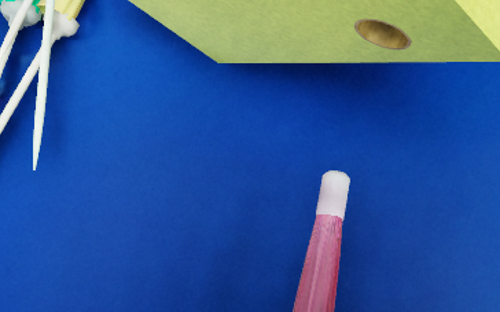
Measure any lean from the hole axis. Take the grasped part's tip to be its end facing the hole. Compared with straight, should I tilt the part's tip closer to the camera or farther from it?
Closer to the camera.
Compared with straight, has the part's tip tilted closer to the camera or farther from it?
Farther from the camera.
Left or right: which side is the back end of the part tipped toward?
Right
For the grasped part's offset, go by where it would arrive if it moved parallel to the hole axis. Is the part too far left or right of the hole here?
right
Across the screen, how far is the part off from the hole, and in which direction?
1.0 mm to the right
